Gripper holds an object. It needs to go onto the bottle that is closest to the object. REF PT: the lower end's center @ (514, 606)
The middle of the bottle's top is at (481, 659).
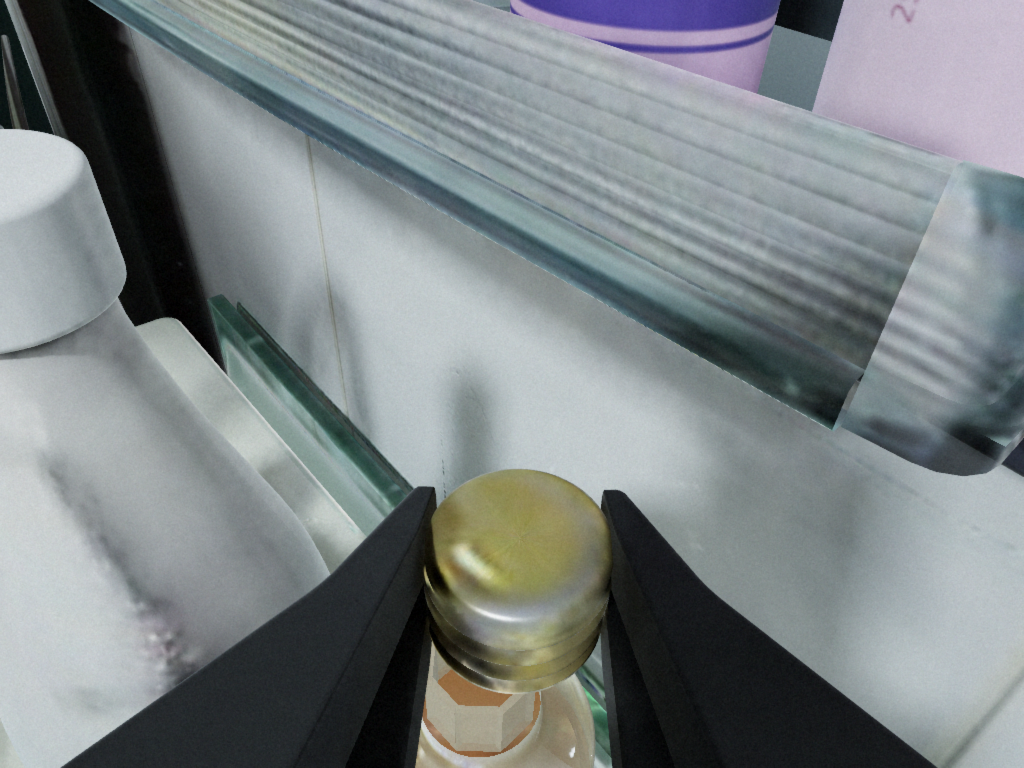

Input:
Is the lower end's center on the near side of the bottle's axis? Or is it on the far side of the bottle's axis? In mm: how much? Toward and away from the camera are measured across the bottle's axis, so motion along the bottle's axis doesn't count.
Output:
near side, 6.3 mm
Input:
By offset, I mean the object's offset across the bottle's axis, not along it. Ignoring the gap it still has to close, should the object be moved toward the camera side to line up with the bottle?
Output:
No
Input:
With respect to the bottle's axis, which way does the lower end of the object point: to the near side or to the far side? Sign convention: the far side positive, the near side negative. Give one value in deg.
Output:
4
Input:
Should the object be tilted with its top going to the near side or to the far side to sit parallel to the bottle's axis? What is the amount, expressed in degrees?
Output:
far side, 4 deg
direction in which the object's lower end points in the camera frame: [-0.02, 0.71, 0.70]
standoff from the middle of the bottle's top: 26.7 mm
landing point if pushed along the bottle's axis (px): (509, 695)
